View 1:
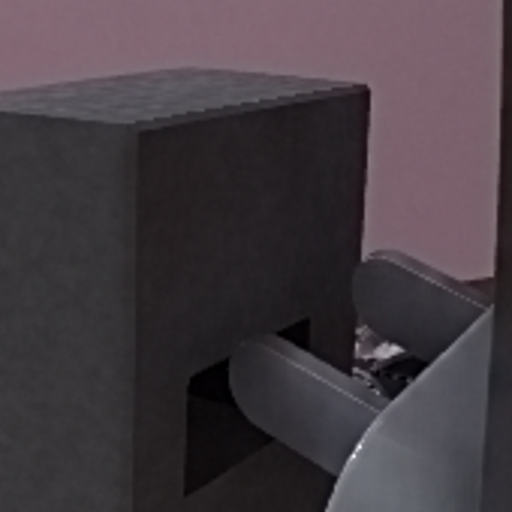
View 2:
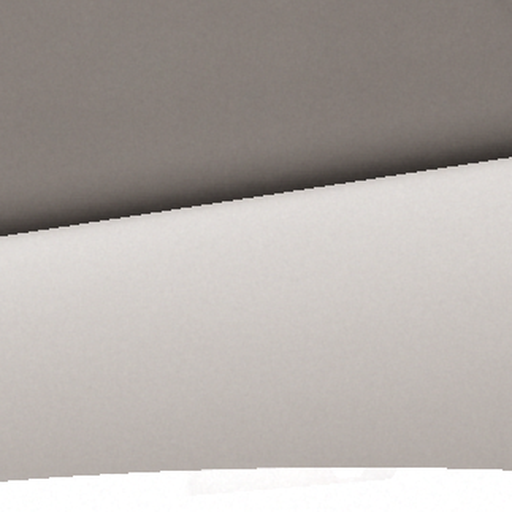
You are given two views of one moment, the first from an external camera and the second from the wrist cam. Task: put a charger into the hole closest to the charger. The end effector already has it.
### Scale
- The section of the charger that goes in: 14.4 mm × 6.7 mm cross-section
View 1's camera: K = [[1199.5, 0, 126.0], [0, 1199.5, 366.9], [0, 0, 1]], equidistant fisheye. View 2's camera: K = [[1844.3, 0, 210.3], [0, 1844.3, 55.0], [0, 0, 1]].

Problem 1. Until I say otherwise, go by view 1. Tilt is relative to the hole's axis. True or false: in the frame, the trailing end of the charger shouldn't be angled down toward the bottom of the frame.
True
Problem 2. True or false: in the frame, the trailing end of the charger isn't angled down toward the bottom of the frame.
False
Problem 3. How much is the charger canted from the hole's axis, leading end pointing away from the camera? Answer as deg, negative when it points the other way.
1
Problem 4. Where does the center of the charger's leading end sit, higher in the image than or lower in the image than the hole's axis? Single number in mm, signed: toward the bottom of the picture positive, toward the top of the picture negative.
-5.8
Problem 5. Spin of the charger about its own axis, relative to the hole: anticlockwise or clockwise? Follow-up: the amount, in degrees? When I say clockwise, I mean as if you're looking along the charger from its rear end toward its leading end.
16° anticlockwise
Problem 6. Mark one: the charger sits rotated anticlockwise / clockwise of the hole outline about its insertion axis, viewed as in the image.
anticlockwise
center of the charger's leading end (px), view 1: (296, 318)
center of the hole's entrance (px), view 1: (251, 401)
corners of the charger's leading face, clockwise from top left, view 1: (227, 333), (361, 237), (354, 305), (224, 405)
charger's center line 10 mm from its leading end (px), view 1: (429, 383)
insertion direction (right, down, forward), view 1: [-0.81, -0.20, 0.55]
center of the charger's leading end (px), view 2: (248, 483)
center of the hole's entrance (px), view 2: (279, 450)
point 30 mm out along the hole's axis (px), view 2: (214, 53)
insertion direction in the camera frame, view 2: [0.15, 0.89, 0.44]
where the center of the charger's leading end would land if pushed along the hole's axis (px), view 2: (252, 508)
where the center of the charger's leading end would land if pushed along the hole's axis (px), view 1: (268, 312)
